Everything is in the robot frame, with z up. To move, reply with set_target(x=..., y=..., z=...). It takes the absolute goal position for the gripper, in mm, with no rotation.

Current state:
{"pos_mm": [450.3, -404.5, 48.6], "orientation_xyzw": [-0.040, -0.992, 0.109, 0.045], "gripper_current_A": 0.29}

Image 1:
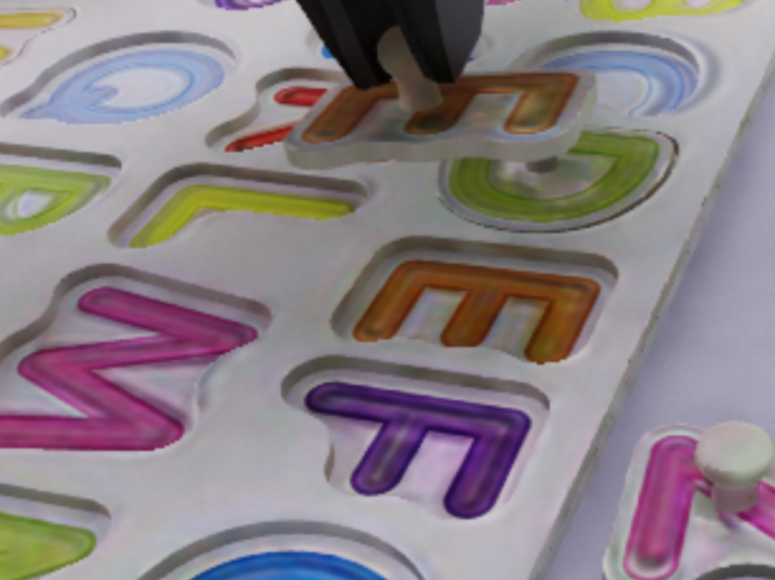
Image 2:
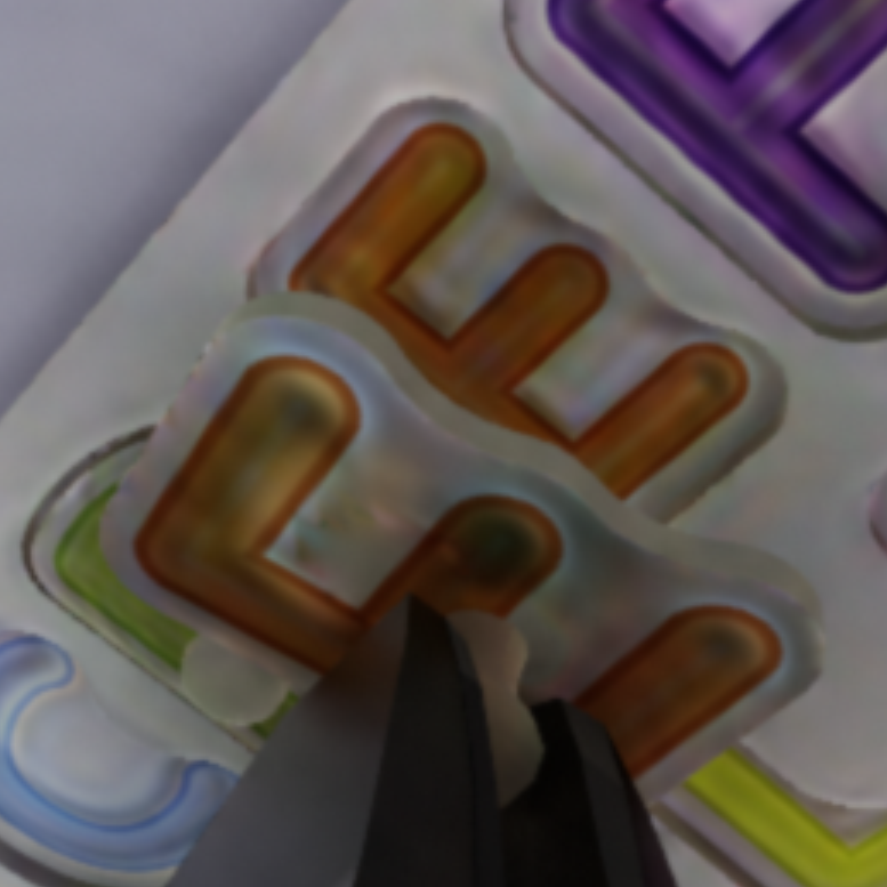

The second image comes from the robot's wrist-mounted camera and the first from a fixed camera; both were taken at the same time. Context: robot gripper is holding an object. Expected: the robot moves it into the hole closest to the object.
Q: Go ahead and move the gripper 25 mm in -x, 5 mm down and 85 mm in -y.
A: set_target(x=425.3, y=-489.5, z=43.6)
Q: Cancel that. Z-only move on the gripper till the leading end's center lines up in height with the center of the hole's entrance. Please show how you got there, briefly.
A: Now at [450.3, -404.5, 48.6]
Move by [0.0, 0.0, -31.4]
x: 450.3 + 0.0 = 450.3
y: -404.5 + 0.0 = -404.5
z: 48.6 - 31.4 = 17.2
Answer: set_target(x=450.3, y=-404.5, z=17.2)
